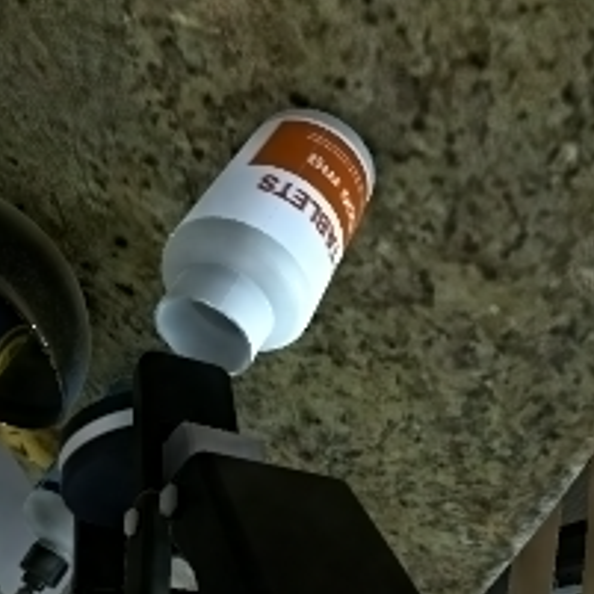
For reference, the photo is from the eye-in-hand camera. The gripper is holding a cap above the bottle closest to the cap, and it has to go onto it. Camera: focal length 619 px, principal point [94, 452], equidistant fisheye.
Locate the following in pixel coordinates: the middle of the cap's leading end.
[137, 440]
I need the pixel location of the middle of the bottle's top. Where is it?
[202, 337]
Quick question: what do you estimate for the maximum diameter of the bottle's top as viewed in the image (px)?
110 px
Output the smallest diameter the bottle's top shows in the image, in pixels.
64 px
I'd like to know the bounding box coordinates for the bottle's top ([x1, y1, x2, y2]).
[155, 295, 251, 376]
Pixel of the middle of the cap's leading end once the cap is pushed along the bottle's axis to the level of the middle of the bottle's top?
[211, 326]
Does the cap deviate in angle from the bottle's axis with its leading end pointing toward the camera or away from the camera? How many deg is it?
Away, 19°
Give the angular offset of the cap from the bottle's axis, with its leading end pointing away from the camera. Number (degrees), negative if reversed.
+19
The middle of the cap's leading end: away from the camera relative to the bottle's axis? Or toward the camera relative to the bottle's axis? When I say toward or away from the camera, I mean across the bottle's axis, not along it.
Toward
